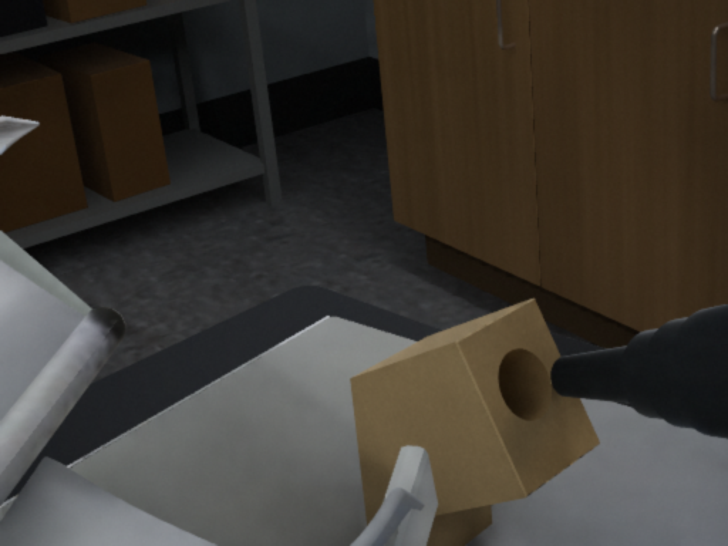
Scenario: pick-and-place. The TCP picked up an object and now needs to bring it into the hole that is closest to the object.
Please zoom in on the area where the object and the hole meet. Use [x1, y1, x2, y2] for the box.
[388, 206, 728, 546]
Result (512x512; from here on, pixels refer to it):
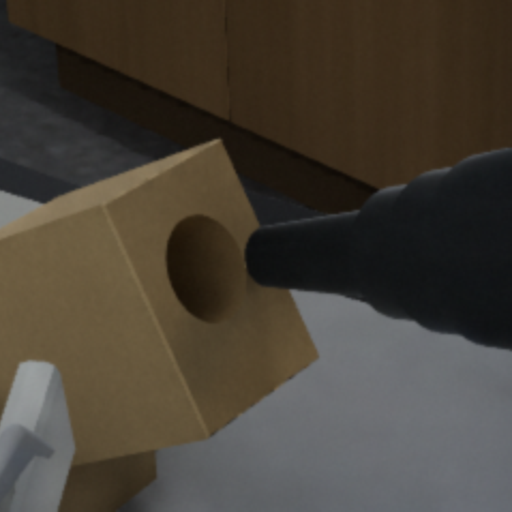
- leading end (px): [268, 256]
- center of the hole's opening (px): [206, 268]
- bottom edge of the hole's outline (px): [223, 322]
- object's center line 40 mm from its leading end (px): [449, 251]
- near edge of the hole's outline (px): [169, 279]
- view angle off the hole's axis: 47°
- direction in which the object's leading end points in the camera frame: [-0.53, 0.09, 0.84]
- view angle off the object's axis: 41°
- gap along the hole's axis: 7 mm
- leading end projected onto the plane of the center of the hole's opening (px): [238, 265]
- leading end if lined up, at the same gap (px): [236, 260]
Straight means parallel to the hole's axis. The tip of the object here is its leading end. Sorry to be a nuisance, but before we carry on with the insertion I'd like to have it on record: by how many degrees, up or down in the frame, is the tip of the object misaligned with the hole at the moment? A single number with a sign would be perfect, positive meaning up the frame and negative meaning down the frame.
+9°
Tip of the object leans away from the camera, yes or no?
Yes
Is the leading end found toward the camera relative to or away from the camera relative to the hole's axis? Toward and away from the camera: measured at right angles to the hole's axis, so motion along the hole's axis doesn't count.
away
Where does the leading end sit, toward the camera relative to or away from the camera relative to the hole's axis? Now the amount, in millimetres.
away, 7 mm
